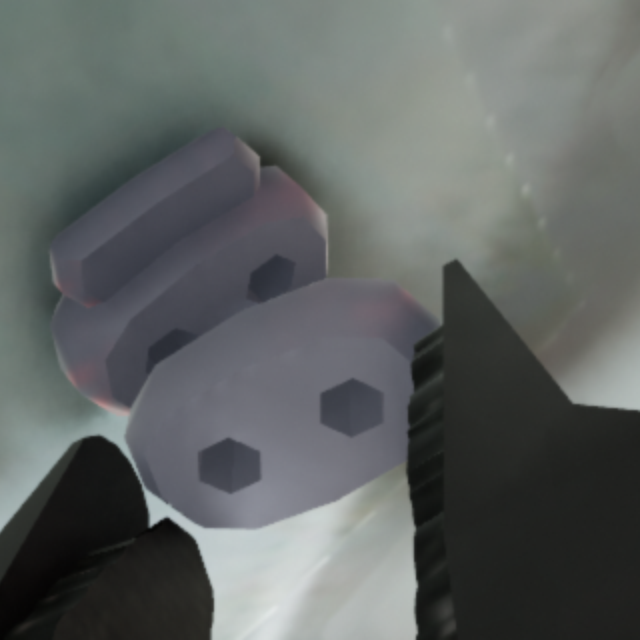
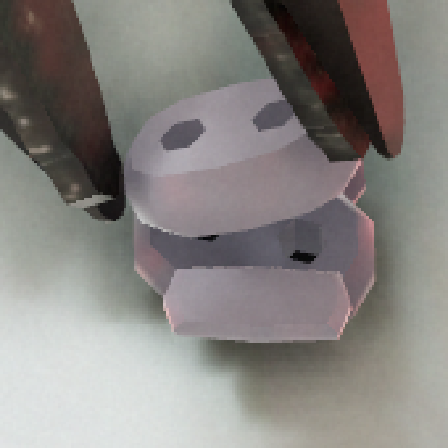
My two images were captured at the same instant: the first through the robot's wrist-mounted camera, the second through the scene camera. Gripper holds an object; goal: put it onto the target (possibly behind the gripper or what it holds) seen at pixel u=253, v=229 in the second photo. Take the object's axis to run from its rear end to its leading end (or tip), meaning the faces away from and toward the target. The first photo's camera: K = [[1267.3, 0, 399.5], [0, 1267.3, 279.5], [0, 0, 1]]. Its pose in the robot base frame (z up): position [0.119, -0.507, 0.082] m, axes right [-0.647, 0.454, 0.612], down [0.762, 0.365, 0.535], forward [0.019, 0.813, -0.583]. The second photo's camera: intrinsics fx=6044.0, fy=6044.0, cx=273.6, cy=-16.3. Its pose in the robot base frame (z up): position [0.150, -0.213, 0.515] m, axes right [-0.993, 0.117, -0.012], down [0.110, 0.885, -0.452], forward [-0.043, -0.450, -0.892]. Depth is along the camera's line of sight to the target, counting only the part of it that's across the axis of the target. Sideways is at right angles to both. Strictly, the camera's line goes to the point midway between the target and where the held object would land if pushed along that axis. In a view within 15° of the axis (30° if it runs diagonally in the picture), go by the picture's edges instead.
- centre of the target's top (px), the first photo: [221, 316]
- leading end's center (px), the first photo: [291, 374]
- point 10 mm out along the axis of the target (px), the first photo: [299, 397]
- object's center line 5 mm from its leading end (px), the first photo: [290, 417]
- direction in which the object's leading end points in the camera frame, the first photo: [-0.06, -0.50, 0.87]
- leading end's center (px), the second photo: [260, 186]
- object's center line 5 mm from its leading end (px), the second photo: [238, 143]
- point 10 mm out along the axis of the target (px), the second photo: [251, 182]
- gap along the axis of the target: 8.4 mm
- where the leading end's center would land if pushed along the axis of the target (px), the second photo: [261, 226]
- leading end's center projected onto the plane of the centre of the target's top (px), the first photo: [226, 307]
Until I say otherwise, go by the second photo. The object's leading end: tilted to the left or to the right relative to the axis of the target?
right
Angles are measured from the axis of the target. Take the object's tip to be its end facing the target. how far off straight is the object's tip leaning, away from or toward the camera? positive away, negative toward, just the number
-30.0°
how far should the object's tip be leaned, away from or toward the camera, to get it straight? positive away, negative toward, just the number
+30.0°
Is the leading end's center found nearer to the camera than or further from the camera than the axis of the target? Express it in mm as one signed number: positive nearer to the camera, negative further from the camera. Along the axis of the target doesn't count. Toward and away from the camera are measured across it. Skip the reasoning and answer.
-0.3
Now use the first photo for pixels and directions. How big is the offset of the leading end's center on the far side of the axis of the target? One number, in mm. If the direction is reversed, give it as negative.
-0.3
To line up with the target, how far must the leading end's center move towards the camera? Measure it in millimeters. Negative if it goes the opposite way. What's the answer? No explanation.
-0.3
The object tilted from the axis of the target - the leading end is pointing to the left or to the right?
right
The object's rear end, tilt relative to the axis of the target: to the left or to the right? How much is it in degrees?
left, 23.5°
